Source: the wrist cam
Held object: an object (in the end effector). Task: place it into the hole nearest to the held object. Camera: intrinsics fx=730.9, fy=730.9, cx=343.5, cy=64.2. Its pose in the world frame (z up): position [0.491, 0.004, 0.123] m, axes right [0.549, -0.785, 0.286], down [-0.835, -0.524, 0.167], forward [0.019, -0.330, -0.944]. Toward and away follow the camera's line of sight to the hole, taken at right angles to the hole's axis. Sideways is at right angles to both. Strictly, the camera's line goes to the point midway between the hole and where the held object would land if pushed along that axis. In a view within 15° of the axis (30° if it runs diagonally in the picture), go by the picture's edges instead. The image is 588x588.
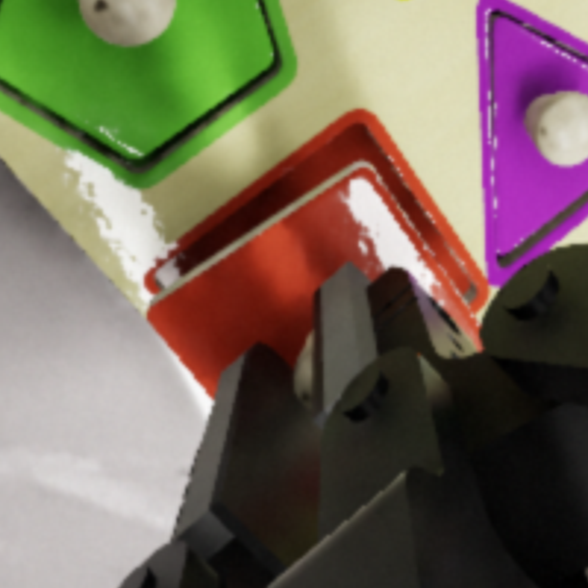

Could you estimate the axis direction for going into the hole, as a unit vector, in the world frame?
[0.00, 0.00, -1.00]
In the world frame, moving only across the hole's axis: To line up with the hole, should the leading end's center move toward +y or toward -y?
-y
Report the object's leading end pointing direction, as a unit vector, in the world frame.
[0.12, -0.14, -0.98]
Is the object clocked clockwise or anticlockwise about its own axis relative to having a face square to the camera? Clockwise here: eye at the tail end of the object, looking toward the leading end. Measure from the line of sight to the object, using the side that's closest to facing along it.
Anticlockwise
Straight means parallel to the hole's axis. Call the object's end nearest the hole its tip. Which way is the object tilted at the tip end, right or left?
Right
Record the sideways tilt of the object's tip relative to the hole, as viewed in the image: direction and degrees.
Right, 10°
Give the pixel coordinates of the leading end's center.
(326, 325)
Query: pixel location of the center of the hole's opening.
(327, 286)
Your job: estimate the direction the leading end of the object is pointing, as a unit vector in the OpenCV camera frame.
[-0.11, -0.19, 0.98]
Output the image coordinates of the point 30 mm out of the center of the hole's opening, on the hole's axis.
(385, 384)
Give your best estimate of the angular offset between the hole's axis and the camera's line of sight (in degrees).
31
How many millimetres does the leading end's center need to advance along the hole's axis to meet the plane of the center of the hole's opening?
11.0 mm
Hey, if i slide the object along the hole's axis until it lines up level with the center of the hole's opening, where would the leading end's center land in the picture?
(310, 294)
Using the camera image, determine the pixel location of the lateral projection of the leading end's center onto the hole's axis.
(345, 317)
